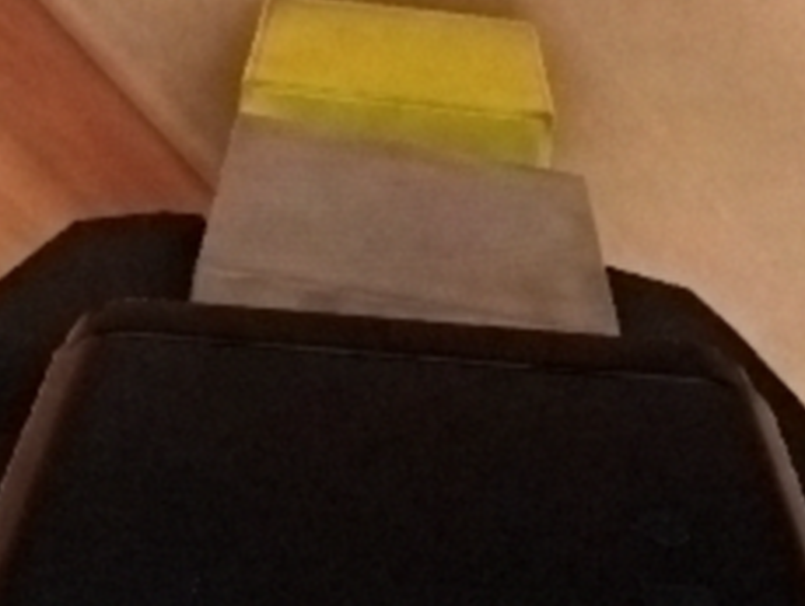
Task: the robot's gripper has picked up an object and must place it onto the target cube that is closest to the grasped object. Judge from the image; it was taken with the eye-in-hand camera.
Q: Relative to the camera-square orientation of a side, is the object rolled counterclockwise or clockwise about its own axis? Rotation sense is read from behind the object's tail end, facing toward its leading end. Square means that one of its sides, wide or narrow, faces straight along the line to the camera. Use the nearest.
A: Clockwise
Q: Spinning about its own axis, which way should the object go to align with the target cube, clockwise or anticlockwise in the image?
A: It should go anticlockwise.
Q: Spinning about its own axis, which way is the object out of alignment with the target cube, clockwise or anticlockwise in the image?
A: It's out clockwise.
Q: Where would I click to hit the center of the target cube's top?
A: [383, 240]
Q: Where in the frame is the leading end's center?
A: [382, 290]
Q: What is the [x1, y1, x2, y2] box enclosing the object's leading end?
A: [191, 106, 586, 456]
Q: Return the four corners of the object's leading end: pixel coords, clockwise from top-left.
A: [238, 106], [586, 171], [511, 456], [191, 402]
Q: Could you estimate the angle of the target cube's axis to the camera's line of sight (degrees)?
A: 24°
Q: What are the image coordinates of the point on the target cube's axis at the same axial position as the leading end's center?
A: [382, 294]
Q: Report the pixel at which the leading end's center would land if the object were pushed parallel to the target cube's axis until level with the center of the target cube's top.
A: [384, 236]
